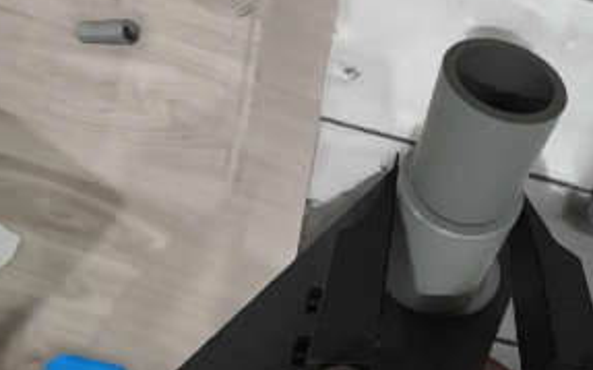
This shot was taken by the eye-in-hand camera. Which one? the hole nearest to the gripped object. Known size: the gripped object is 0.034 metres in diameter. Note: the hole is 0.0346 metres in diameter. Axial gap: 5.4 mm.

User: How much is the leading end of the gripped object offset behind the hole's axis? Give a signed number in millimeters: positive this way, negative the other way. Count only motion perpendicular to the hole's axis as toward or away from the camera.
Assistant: -5.6
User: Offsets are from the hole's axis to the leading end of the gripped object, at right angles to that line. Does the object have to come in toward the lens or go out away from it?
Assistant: out
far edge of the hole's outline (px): (452, 224)
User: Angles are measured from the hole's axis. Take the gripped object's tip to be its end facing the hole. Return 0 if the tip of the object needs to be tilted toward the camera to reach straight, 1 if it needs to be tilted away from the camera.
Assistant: 0
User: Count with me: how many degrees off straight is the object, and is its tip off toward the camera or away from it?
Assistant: 12 degrees, away from the camera.
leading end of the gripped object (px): (431, 258)
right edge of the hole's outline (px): (489, 276)
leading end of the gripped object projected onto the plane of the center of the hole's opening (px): (427, 269)
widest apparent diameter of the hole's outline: 104 px
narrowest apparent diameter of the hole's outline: 82 px
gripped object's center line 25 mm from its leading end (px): (449, 213)
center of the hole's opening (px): (441, 260)
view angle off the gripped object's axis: 31°
